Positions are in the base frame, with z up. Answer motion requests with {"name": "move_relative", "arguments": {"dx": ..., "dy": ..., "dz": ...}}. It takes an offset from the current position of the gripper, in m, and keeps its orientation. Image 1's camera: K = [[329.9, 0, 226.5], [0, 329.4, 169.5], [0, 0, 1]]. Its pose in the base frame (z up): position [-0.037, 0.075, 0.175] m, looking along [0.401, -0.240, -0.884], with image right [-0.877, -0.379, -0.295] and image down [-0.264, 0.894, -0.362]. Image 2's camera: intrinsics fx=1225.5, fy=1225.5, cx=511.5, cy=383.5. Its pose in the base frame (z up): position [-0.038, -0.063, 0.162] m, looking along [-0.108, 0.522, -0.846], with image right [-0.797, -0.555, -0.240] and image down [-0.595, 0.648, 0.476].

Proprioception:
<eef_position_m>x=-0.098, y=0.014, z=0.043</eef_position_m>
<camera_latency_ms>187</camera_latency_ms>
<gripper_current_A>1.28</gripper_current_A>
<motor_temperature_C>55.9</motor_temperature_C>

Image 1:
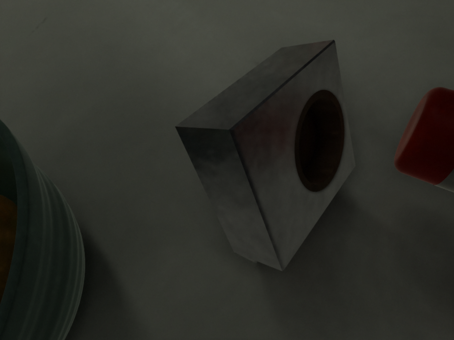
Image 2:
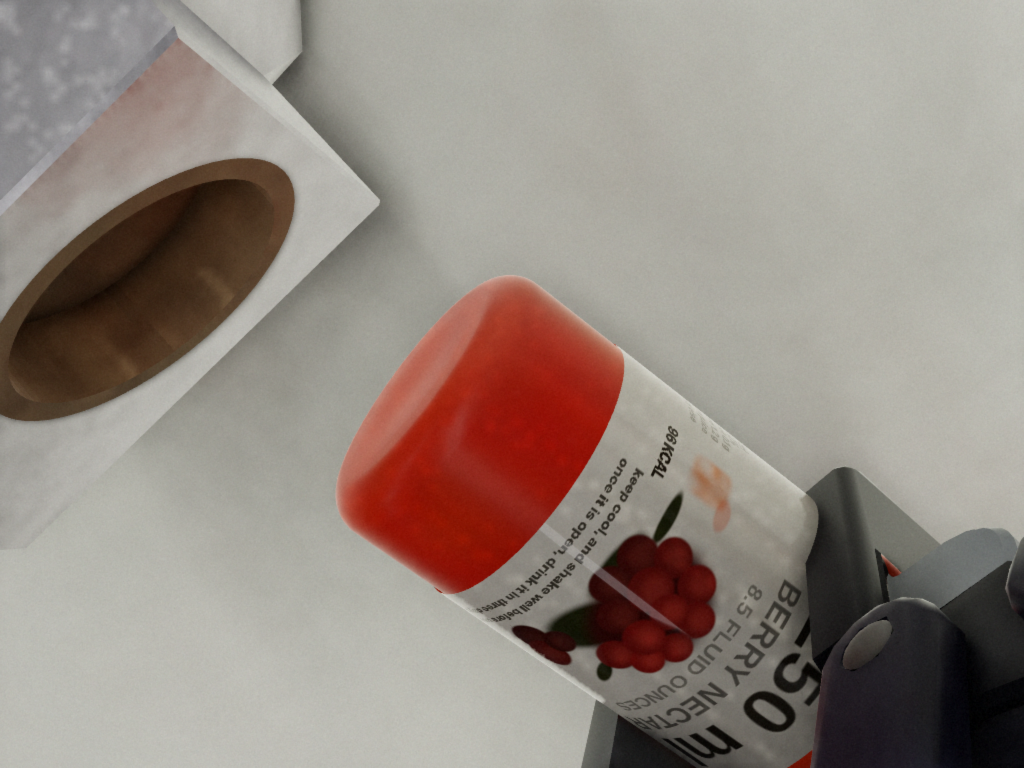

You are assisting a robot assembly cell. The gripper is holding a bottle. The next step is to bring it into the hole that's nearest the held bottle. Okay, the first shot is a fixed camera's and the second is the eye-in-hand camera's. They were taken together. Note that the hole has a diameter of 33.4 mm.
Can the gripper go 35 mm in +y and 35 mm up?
{"name": "move_relative", "arguments": {"dx": 0.000, "dy": 0.035, "dz": 0.035}}
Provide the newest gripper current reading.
1.28 A
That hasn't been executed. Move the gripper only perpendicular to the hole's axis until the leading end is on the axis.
{"name": "move_relative", "arguments": {"dx": 0.003, "dy": 0.012, "dz": 0.007}}
